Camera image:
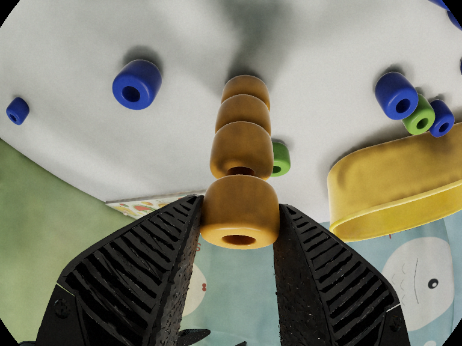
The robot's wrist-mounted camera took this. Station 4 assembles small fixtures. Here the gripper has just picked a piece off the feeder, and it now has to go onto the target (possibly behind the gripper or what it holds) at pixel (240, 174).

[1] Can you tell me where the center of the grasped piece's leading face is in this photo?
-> (241, 193)

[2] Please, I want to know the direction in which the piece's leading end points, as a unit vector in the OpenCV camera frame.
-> [0.08, -0.79, 0.61]

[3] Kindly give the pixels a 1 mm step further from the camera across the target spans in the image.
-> 1.2

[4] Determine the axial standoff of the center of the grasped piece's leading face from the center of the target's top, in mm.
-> 9.8

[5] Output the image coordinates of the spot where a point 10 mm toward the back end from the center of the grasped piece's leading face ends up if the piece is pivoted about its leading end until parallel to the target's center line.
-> (240, 218)

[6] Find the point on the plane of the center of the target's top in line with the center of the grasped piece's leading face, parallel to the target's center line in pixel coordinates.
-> (242, 171)

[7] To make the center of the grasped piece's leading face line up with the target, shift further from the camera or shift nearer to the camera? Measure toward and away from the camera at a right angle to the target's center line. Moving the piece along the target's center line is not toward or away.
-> Further

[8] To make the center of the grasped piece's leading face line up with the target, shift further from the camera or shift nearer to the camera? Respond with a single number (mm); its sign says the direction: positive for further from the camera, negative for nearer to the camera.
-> 2.2

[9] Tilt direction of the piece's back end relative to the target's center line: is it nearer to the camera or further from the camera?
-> Nearer

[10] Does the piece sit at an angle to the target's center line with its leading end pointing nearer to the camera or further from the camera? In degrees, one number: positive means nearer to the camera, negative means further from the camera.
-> -8

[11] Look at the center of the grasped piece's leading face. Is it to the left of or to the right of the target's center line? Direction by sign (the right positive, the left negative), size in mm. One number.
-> 0.6
